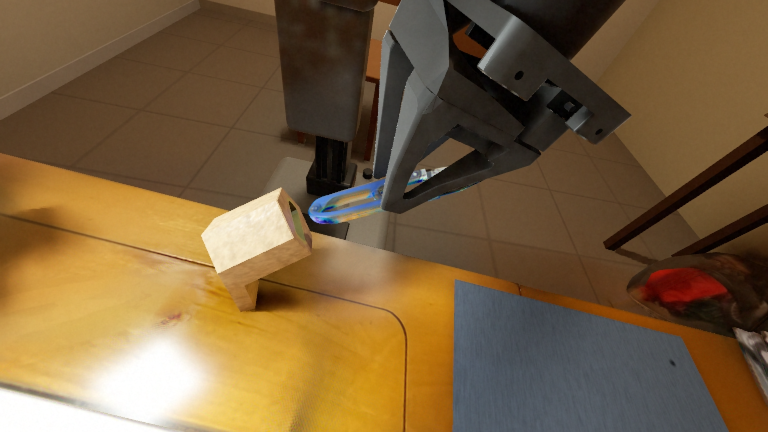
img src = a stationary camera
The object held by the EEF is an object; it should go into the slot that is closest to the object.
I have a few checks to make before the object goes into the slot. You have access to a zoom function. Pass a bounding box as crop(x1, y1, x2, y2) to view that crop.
crop(260, 90, 470, 300)
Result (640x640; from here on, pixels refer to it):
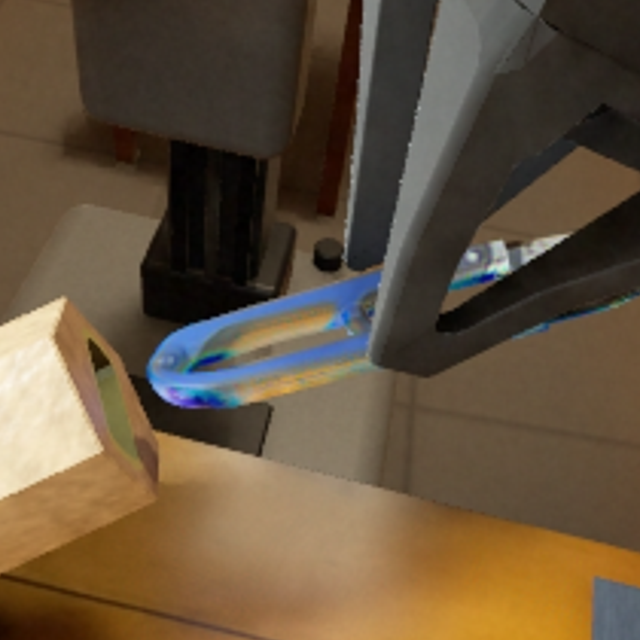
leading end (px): (150, 379)
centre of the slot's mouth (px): (111, 397)
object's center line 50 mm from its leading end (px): (387, 316)
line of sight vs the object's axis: 76 degrees
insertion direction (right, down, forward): [-0.91, 0.42, -0.02]
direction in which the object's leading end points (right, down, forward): [-0.97, 0.26, -0.01]
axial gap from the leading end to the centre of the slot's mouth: 8.5 mm
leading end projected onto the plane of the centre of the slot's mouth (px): (112, 397)
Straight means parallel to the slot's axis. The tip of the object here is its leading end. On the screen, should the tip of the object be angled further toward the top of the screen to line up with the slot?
No
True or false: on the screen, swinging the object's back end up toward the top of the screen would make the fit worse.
False
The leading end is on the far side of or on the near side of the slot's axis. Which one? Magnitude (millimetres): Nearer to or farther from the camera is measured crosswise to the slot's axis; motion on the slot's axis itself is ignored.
Unclear from this view: somewhere between 2.0 mm to the near side and 8.0 mm to the far side. I'd look again from closer, or from another side.
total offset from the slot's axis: 0.2 mm
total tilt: 10 degrees
